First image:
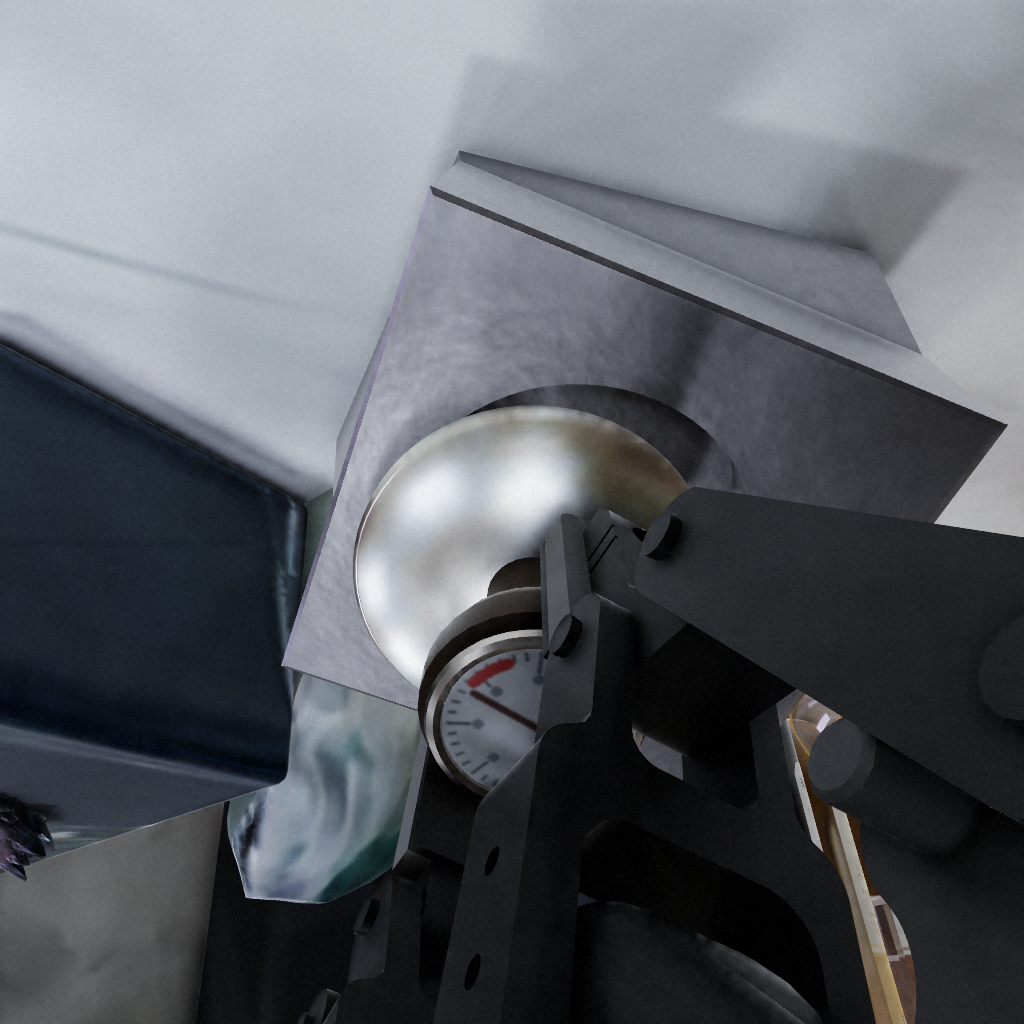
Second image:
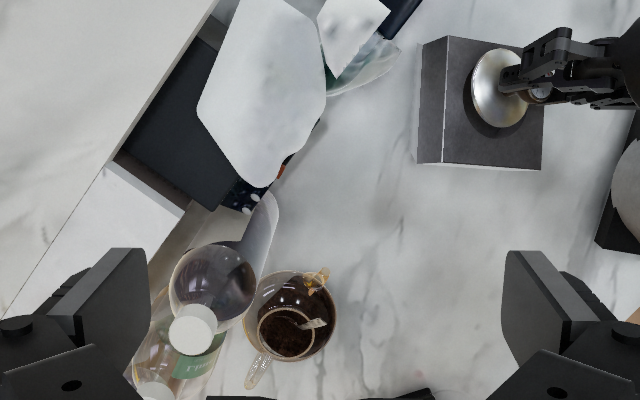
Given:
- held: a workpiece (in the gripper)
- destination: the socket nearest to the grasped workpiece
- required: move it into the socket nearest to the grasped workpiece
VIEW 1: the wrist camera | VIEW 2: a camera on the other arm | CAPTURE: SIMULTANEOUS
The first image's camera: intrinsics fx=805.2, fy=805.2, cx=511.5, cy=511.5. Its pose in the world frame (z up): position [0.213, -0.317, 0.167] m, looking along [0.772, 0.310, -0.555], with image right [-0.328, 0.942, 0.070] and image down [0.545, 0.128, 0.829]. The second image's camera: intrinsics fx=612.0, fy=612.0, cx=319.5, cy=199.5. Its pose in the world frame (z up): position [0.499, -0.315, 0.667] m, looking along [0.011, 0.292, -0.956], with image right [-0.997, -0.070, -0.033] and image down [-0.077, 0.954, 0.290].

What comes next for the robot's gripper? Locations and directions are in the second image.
Tilt the workpiece's back end 2° toward the top of the picture and 5° to the near side, pivoting on its leading end. Shift the workpiece 8.5 mm toward the bottom of the picture. Then push it straight in.
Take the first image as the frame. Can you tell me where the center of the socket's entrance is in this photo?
(573, 553)
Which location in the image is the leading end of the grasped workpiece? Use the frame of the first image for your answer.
(532, 576)
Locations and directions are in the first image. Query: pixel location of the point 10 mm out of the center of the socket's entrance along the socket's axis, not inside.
(573, 579)
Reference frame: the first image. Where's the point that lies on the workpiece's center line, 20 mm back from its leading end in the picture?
(532, 628)
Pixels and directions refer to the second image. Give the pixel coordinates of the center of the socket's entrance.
(496, 98)
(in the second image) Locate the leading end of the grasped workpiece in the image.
(500, 88)
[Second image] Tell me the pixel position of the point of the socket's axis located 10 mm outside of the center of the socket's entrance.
(503, 97)
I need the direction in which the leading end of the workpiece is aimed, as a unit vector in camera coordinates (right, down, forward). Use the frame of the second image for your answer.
[-0.47, -0.04, 0.88]
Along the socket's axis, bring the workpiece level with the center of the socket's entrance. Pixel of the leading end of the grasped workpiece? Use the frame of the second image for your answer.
(494, 89)
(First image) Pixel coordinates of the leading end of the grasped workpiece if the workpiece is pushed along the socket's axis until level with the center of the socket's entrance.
(533, 552)
